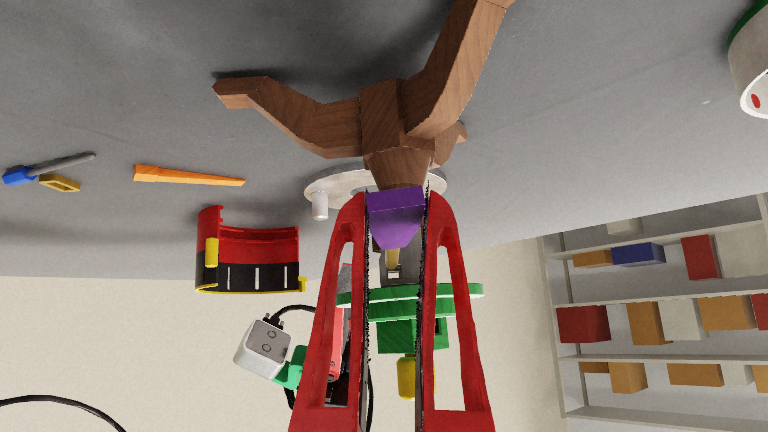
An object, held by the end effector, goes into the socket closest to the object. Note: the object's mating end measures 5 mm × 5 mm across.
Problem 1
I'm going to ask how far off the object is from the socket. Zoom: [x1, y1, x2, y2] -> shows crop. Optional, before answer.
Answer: [340, 210, 440, 310]
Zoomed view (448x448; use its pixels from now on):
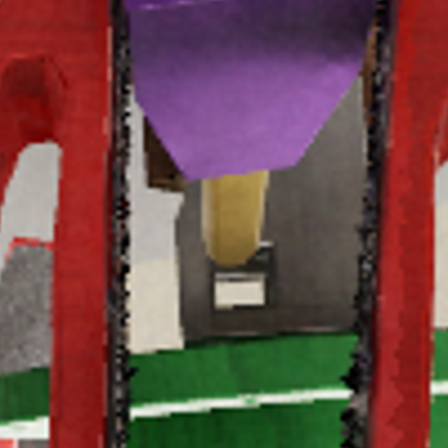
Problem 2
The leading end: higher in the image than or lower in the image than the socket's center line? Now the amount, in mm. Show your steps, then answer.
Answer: Leading end at (229, 241), socket at (242, 276)
Gap along the axis ≈ 10.3 mm
Pushed straight in, it lands at (228, 255)
Its miss has a component of 21.0 px toward the top of the picture
Scale that way ≈ 9.97 px/mm
Offset = 21.0 / 9.97 = 2.1 mm
Final answer: higher, 2.1 mm
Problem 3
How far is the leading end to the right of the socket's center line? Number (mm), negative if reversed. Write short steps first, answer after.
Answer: Leading end at (229, 241), socket at (242, 276)
Gap along the axis ≈ 10.3 mm
Pushed straight in, it lands at (228, 255)
Its miss has a component of 14.5 px to the left
Scale that way ≈ 9.97 px/mm
Offset = 14.5 / 9.97 = 1.5 mm
Final answer: -1.5
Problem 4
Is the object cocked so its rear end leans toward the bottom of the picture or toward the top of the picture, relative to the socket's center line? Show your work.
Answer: Leading end at (229, 241)
50 mm back along its center line: (240, 74)
If it were straight, that would be at (237, 150)
The difference has a component of 76.8 px toward the top of the picture
At about 13.65 px/mm, that's 76.8 / 13.65 = 5.6 mm
Its rear end leans asin(5.6 / 50) = 6° that way, so its leading end points toward the bottom of the picture
Final answer: up
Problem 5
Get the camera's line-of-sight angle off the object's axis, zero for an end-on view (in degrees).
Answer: 14°
